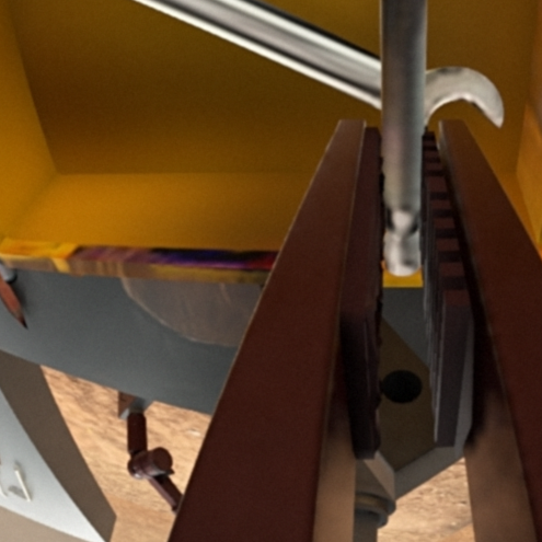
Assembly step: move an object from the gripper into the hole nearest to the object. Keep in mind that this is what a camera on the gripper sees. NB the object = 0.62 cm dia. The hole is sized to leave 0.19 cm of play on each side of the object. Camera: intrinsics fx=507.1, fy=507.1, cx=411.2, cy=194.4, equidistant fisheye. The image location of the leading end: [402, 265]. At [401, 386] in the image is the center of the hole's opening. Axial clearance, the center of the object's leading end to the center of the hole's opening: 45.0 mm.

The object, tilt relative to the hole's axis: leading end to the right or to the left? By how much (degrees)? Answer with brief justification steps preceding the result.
Leading end at [402, 265]
30 mm back along its center line: [403, 102]
If it were straight, that would be at [403, 107]
The difference has a component of 0.3 px to the left
At about 7.01 px/mm, that's 0.3 / 7.01 = 0.0 mm
Its rear end leans asin(0.0 / 30) = 0° that way
=> 0 deg
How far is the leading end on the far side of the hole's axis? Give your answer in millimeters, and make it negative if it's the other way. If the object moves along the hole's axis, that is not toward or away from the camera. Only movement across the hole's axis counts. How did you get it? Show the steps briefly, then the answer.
Leading end at [402, 265], hole at [401, 386]
Gap along the axis ≈ 45.0 mm
Pushed straight in, it lands at [402, 403]
Its miss has a component of 16.8 px nearer to the camera
Scale that way ≈ 3.41 px/mm
Offset = 16.8 / 3.41 = 4.9 mm
=> -4.9
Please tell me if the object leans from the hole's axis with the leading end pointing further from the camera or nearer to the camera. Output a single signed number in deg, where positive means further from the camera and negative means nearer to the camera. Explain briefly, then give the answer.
If it were straight, the object would be seen about 47° from end-on
It's seen about 51° from end-on
Its rear end leans 51 - 47 = 4° further from the camera, so its leading end points nearer to the camera
=> -4
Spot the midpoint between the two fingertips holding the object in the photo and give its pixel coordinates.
[402, 186]
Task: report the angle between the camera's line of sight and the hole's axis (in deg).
34 deg
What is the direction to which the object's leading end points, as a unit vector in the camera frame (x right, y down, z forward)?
[-0.01, 0.85, 0.52]
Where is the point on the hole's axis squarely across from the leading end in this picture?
[402, 247]
